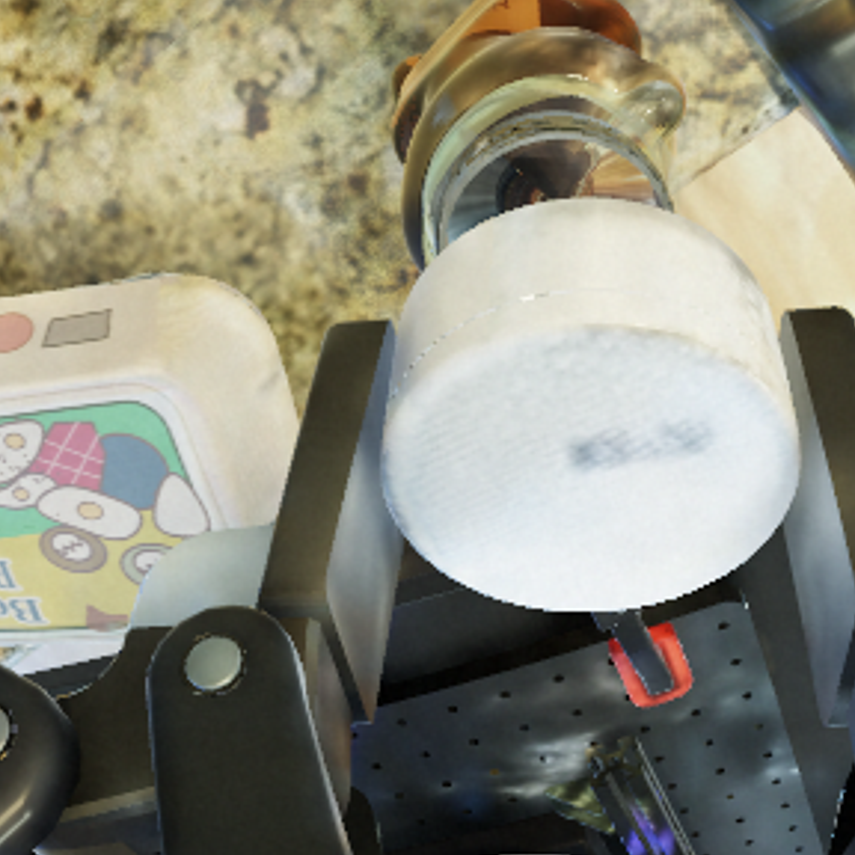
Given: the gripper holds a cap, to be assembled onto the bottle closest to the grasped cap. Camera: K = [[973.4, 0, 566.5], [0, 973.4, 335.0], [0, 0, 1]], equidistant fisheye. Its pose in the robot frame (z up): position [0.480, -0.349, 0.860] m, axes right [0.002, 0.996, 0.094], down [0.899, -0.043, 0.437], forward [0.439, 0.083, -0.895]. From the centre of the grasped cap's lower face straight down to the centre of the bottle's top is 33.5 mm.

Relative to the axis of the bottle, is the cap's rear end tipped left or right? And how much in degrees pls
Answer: 6.9° left
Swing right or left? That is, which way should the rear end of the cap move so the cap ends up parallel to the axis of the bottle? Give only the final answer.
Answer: right
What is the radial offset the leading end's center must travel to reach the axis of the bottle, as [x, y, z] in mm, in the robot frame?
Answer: [-0.2, -0.1, 0.0]
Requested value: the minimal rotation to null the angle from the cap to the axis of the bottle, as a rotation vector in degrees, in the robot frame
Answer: [-4, -12, 0]
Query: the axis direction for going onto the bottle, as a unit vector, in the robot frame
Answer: [0.00, 0.00, -1.00]
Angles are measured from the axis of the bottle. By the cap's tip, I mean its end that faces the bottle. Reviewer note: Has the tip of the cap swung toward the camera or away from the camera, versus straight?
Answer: The tip has swung 10.7° toward the camera.
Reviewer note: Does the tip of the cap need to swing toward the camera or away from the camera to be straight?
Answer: The tip needs to swing 10.7° away from the camera.
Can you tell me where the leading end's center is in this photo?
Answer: [586, 362]
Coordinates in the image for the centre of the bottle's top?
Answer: [558, 248]
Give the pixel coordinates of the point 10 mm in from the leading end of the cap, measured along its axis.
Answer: [589, 425]
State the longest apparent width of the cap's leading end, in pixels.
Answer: 379
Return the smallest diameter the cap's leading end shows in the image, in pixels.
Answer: 295
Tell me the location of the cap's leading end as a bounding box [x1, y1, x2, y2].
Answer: [397, 195, 773, 492]
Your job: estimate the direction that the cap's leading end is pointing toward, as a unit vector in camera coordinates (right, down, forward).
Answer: [-0.01, -0.61, 0.79]
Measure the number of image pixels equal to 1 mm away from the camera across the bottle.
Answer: 6.7
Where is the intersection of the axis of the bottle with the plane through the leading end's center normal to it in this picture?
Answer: [585, 360]
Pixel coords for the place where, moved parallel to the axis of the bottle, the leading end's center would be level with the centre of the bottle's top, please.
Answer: [559, 250]
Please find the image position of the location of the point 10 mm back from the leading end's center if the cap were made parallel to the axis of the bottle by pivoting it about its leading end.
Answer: [597, 408]
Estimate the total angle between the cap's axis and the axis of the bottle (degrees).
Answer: 12.7
